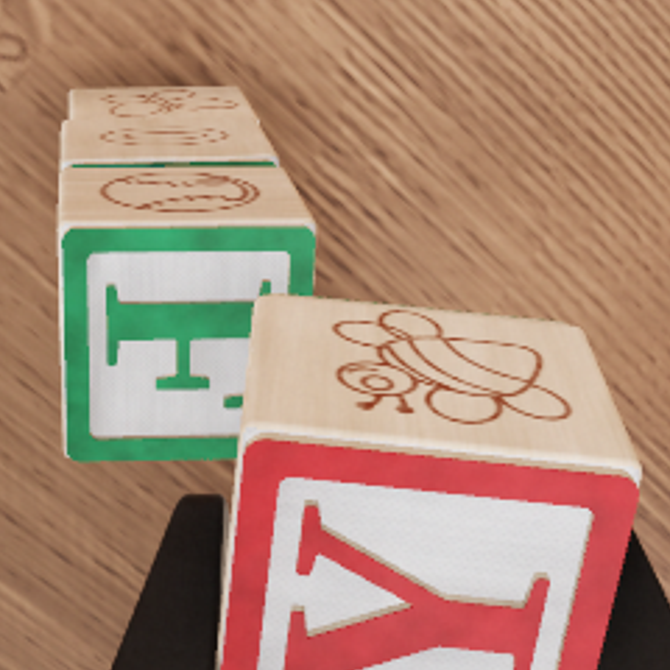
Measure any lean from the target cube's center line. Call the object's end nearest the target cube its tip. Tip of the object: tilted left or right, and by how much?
Right by 10°
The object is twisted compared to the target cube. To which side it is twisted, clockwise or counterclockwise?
Clockwise
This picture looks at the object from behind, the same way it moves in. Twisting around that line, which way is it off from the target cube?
Clockwise.
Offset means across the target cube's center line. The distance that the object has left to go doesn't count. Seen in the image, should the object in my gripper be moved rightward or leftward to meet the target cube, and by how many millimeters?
Leftward, 16.7 mm
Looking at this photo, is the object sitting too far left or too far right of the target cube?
It's sitting too far right.
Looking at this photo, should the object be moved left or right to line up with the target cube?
It should be moved left.
